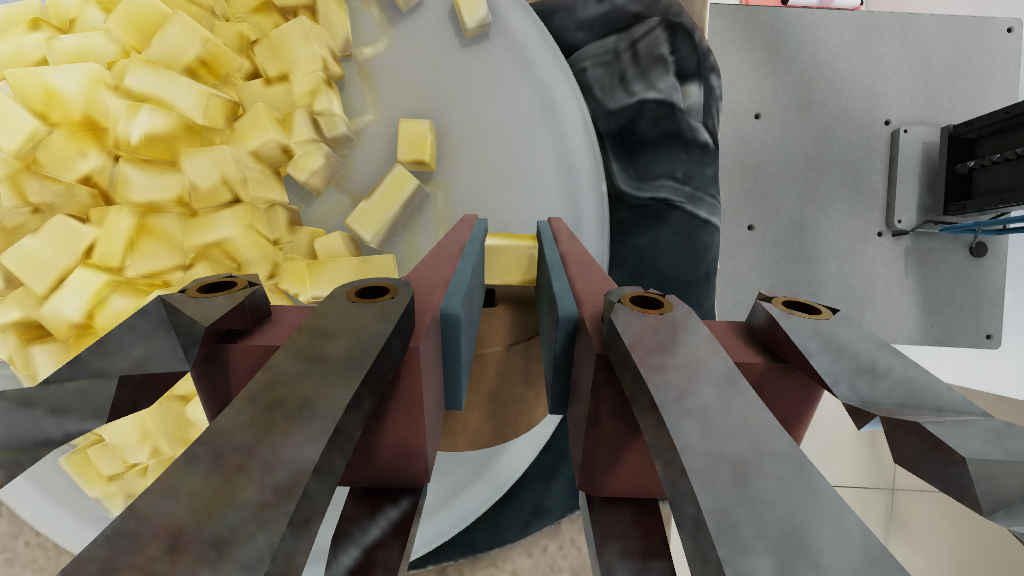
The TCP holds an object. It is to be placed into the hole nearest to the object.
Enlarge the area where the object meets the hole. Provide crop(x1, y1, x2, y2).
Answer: crop(360, 110, 630, 380)
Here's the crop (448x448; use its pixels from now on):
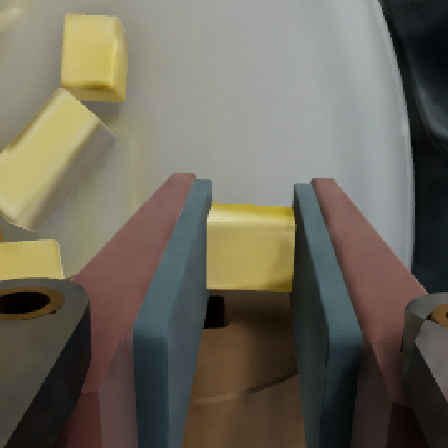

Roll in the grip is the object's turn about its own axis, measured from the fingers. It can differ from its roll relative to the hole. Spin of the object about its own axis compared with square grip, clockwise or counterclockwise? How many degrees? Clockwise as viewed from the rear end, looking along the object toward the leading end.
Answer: counterclockwise, 7°

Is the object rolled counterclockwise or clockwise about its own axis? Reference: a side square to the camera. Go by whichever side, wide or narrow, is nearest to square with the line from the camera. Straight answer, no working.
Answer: counterclockwise

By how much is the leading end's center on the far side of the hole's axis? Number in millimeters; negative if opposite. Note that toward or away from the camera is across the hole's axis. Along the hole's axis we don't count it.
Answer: -4.8

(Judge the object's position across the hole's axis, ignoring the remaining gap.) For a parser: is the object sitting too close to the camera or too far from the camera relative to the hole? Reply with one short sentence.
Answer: It is too close to the camera.

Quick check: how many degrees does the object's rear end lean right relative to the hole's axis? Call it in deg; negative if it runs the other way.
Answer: +5

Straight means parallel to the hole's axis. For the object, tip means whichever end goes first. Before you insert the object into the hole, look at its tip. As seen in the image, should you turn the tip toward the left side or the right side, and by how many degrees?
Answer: The right side, 5 degrees

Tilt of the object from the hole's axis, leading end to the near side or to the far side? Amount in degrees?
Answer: near side, 1°
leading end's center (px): (243, 278)
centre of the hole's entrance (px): (169, 313)
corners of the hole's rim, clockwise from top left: (115, 300), (223, 295), (229, 327), (108, 333)
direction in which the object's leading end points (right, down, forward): [-0.08, 0.93, 0.37]
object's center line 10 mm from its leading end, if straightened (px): (243, 223)
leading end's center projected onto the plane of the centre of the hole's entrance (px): (244, 321)
